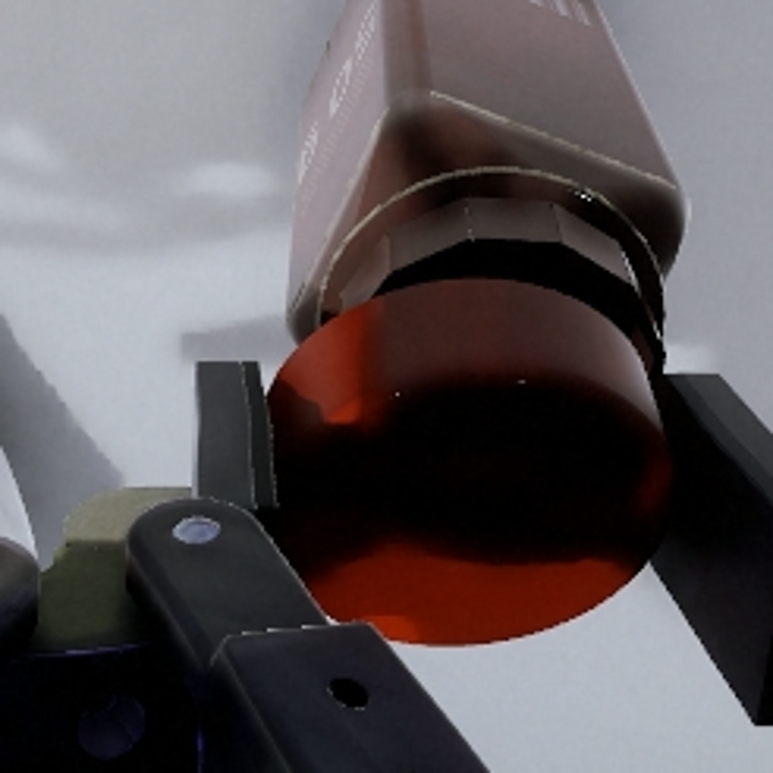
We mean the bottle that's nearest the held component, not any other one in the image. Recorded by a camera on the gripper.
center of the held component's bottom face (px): [452, 427]
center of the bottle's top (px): [498, 382]
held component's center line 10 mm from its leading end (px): [465, 493]
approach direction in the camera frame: [0.07, -0.48, 0.87]
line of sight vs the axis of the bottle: 34°
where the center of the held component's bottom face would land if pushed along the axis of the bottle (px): [449, 395]
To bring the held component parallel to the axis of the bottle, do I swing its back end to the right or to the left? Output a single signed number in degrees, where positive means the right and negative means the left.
-3
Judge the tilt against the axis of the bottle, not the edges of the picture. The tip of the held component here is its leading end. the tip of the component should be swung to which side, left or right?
right
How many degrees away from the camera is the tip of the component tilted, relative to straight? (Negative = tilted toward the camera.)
-10°
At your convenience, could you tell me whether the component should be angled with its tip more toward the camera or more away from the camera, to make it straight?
Away
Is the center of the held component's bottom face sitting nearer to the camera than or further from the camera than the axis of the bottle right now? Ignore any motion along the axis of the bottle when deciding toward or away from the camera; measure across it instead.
further
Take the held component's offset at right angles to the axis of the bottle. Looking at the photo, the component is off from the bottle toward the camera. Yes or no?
No
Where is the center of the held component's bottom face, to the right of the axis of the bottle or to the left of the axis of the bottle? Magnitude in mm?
left, 5.8 mm
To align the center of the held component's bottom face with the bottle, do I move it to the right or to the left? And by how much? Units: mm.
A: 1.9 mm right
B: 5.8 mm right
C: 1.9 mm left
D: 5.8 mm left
B
